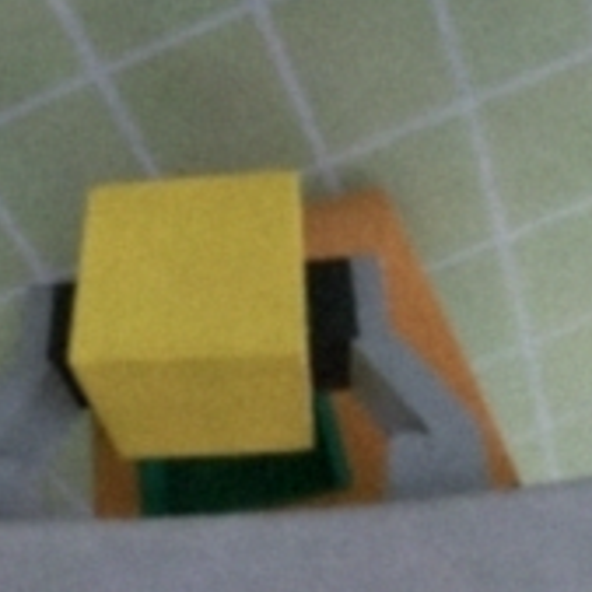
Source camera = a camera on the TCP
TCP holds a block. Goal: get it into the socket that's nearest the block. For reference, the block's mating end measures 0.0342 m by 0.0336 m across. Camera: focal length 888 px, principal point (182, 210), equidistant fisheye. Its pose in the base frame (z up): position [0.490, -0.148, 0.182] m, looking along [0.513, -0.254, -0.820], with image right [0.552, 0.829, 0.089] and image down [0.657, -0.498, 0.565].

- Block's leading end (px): (216, 371)
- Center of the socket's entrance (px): (234, 433)
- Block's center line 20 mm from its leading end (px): (202, 314)
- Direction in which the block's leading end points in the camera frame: [0.15, 0.61, 0.78]
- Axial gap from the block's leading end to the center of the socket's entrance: 17.9 mm
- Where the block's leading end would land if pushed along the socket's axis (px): (233, 433)
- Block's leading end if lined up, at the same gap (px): (217, 371)
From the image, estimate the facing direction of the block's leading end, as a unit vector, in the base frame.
[0.88, -0.38, -0.28]
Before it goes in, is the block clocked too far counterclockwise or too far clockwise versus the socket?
clockwise
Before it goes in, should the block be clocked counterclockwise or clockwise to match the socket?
counterclockwise
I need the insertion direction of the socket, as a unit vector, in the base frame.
[0.93, -0.36, 0.00]
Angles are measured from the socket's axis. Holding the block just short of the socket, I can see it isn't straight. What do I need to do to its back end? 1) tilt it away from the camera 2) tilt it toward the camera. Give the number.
1
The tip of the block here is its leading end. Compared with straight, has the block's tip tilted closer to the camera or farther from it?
Farther from the camera.
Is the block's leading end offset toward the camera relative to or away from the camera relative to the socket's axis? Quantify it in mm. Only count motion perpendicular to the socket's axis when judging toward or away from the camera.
0.0 mm
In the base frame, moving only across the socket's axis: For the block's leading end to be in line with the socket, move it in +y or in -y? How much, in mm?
+y, 0.1 mm
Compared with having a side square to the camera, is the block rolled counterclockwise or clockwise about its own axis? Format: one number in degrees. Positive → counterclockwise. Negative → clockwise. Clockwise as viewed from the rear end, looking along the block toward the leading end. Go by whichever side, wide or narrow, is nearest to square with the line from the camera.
-12.6
